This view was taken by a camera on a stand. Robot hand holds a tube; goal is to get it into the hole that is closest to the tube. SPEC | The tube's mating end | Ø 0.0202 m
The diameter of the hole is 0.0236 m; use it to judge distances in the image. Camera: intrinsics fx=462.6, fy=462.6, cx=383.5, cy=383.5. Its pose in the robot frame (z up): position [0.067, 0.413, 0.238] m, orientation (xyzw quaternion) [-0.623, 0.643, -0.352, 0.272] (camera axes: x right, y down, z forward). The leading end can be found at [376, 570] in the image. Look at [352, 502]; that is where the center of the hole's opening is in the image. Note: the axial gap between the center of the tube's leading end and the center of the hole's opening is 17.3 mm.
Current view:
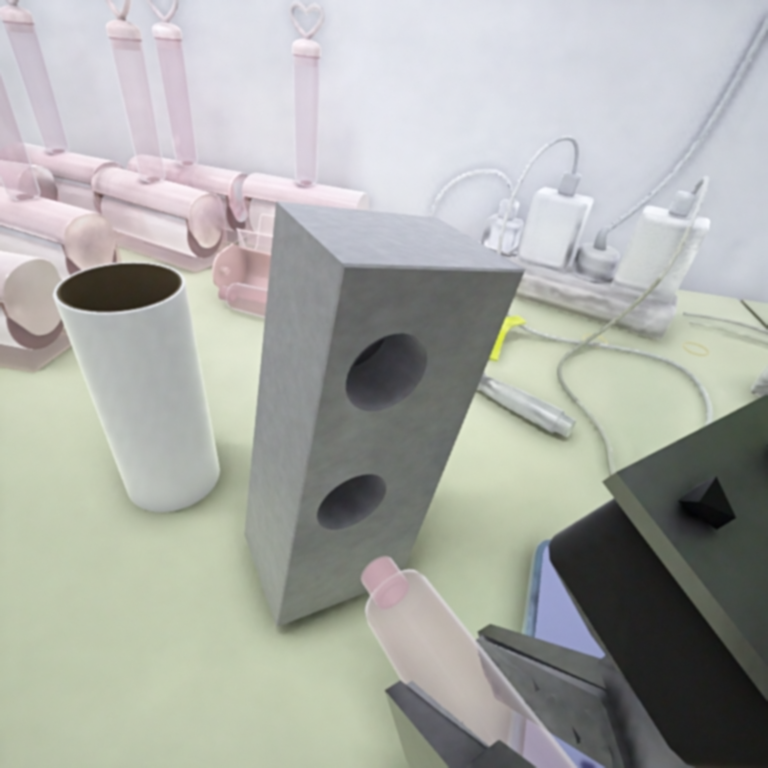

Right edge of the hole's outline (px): [385, 482]
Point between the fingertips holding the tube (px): [453, 688]
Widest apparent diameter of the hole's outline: 78 px
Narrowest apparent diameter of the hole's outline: 42 px
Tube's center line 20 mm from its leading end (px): [414, 625]
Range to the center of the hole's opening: 14.7 cm
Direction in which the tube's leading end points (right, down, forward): [-0.51, -0.44, 0.74]
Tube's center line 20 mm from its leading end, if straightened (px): [411, 632]
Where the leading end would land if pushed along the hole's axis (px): [351, 525]
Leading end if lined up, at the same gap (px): [379, 547]

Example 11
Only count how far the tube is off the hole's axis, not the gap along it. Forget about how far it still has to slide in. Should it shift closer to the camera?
Yes

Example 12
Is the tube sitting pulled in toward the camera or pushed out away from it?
Pushed out away from the camera, 11 mm.

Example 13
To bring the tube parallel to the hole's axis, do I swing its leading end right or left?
Right

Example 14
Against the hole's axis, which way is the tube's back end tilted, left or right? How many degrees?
5 degrees right

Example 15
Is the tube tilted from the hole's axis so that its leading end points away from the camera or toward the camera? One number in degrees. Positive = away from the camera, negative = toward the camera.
7

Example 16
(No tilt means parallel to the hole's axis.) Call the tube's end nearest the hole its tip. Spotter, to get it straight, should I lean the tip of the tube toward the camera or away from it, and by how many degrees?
Toward the camera, 7°

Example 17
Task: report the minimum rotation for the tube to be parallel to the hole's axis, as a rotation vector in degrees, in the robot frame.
[3, -8, -2]

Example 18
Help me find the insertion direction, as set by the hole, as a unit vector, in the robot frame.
[0.91, 0.41, 0.00]
